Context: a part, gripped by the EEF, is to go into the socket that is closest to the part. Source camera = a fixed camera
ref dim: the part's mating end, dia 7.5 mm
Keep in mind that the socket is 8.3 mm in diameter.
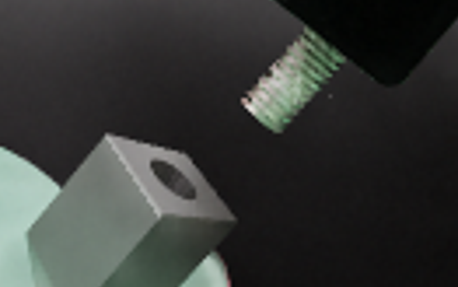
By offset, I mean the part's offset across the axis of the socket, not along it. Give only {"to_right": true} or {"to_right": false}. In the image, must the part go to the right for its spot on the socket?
{"to_right": false}

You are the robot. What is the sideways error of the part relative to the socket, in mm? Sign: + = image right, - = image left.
+4 mm

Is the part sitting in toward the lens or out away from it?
out

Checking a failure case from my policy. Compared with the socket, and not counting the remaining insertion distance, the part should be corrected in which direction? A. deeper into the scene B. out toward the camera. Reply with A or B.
B

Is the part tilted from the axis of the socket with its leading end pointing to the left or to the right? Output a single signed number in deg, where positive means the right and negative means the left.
-1
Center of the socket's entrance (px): (173, 179)
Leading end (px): (261, 115)
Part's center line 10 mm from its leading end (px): (308, 63)
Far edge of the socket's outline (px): (181, 171)
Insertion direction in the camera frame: [-0.64, 0.75, 0.16]
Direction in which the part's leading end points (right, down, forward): [-0.65, 0.74, 0.15]
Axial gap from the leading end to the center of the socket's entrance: 15 mm
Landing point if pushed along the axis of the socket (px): (197, 189)
